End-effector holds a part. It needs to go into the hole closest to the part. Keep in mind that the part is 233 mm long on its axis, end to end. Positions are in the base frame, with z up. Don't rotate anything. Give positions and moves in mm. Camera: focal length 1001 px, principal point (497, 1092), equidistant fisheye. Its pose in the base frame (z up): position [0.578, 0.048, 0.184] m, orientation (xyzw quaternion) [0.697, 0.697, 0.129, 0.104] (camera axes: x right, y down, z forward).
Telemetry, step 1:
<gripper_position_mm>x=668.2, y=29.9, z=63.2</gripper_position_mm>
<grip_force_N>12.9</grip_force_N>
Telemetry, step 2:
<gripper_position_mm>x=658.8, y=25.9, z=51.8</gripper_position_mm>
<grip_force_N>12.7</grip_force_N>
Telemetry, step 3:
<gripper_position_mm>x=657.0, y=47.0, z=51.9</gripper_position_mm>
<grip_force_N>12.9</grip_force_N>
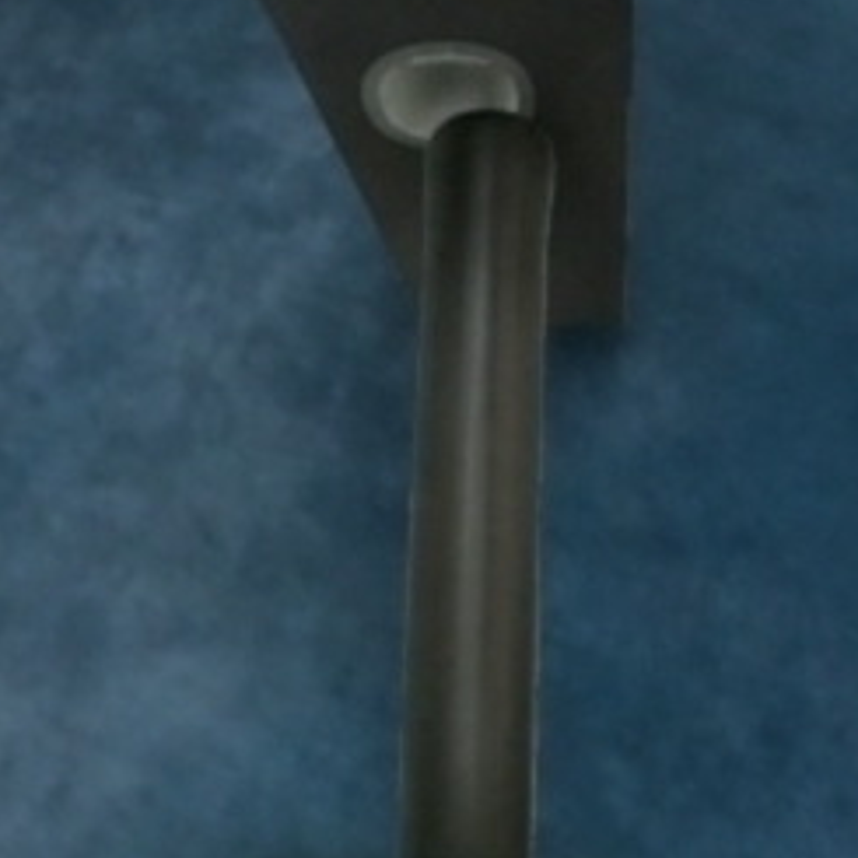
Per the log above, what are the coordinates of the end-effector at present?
x=657.0, y=47.0, z=51.9
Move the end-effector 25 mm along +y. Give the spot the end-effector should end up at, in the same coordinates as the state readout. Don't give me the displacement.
x=657.0, y=72.0, z=51.9
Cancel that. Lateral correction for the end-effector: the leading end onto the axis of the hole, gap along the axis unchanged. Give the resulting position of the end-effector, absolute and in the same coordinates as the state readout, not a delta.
x=657.0, y=40.7, z=58.7
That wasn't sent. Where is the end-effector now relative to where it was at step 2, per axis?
x=-1.8, y=21.1, z=0.1
